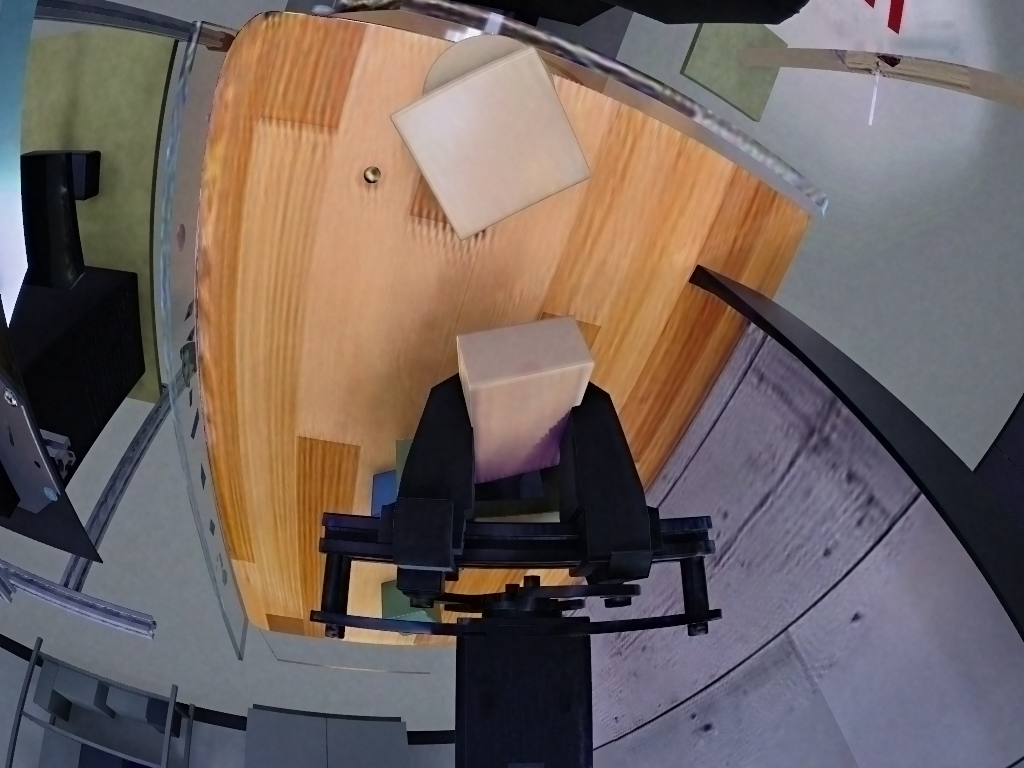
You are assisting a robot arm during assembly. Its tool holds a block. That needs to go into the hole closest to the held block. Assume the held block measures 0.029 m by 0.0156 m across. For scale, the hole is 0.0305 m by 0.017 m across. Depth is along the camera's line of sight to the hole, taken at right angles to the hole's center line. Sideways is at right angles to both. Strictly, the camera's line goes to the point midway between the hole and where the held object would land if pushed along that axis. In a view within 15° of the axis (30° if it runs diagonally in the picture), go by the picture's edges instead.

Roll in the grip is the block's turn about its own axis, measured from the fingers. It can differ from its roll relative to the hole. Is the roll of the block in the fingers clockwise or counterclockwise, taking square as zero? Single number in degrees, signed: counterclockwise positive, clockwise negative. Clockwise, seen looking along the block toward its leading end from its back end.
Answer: 15
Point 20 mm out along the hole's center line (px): [507, 456]
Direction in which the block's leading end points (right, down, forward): [-0.05, 0.54, 0.84]
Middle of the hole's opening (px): [498, 476]

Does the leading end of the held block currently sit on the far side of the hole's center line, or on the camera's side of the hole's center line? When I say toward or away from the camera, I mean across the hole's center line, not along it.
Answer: Far side
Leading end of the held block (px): [511, 455]
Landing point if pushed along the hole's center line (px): [508, 462]
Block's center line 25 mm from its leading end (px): [515, 420]

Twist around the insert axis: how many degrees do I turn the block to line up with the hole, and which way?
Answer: 8°, clockwise

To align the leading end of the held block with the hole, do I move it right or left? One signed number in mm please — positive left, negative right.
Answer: 1.0

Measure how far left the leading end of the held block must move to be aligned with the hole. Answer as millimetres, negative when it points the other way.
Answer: 1.0
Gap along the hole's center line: 7.1 mm
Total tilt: 8°
